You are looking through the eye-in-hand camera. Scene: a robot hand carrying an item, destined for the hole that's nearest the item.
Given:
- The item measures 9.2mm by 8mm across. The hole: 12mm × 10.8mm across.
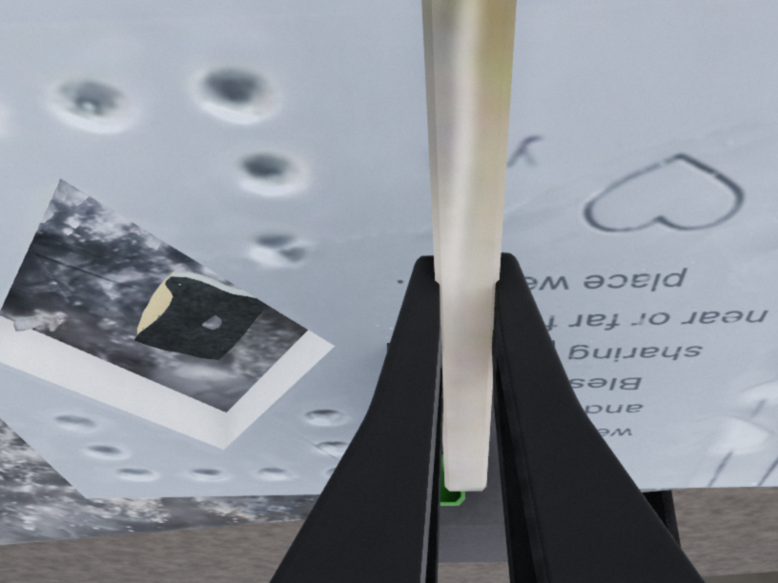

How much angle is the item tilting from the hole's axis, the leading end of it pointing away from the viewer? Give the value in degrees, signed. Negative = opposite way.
-1
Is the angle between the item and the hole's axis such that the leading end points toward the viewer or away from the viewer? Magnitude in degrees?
1° toward
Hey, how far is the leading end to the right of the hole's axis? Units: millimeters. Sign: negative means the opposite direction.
7
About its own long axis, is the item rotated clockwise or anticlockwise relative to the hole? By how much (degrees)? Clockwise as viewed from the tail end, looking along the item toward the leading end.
1° clockwise
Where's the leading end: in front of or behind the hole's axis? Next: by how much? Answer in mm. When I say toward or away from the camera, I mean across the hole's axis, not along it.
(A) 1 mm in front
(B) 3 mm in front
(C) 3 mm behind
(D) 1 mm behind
B
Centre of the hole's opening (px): (435, 479)
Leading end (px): (465, 473)
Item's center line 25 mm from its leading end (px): (465, 429)
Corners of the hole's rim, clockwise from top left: (410, 457), (460, 457), (461, 502), (409, 502)
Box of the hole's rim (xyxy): [409, 457, 461, 502]
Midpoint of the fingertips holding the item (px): (465, 273)
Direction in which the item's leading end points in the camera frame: [0.03, 0.58, 0.81]
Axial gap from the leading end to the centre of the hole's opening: 12 mm
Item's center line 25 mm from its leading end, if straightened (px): (466, 430)
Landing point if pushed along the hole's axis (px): (465, 491)
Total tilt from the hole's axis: 1°
